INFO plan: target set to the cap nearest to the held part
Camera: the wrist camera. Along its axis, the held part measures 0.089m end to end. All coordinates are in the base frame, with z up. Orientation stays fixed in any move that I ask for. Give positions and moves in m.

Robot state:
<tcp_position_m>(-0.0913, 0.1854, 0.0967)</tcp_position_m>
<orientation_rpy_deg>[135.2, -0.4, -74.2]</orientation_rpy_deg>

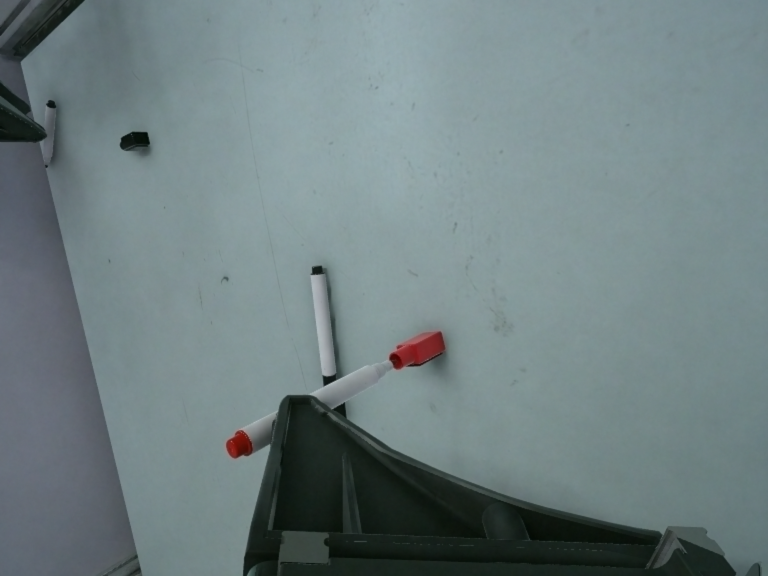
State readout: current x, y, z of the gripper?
(-0.0913, 0.1854, 0.0967)

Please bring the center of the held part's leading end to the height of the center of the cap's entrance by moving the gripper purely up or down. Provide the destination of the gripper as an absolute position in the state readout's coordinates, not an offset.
(-0.0913, 0.1854, 0.0868)

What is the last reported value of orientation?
[135.2, -0.4, -74.2]
